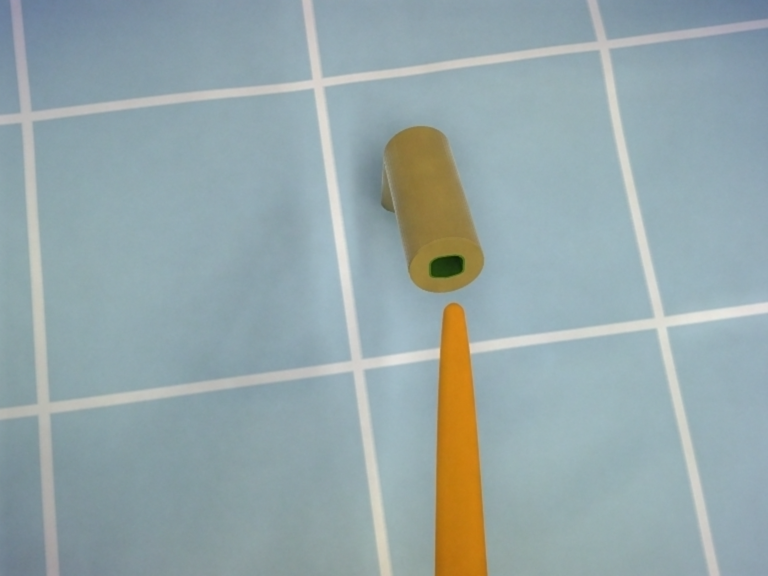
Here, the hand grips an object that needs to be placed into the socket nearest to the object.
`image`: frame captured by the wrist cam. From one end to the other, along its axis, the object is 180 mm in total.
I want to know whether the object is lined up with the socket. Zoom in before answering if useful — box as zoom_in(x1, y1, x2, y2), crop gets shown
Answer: zoom_in(300, 210, 540, 450)
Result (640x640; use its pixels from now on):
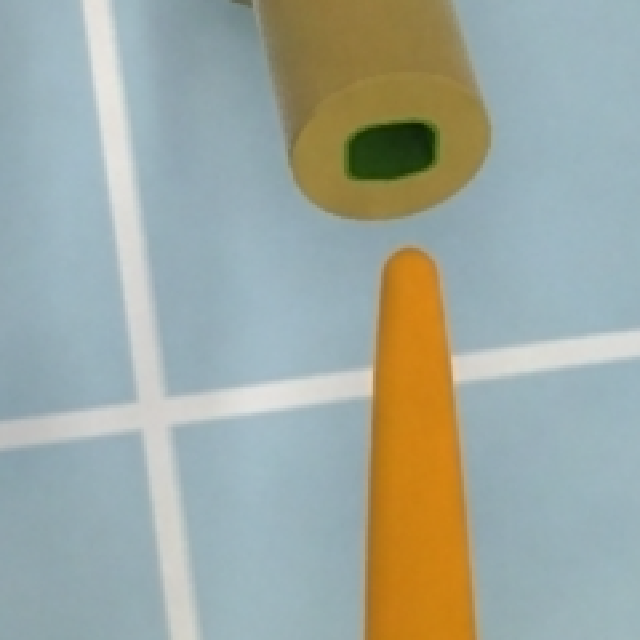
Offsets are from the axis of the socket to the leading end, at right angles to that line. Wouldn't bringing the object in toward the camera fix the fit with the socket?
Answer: No
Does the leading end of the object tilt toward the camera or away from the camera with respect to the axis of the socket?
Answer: Toward
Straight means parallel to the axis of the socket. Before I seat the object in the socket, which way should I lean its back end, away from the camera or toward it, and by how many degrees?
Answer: Toward the camera, by 4 degrees.
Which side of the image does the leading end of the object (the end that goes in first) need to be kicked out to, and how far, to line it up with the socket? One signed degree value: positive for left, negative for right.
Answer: 11°
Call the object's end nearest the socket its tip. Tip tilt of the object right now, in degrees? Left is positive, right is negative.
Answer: -11°
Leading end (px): (409, 250)
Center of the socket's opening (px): (391, 152)
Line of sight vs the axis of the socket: 48°
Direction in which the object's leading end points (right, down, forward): [0.03, -0.81, 0.58]
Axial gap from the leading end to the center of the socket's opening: 12 mm
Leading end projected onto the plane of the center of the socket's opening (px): (378, 131)
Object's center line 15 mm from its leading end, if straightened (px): (451, 411)
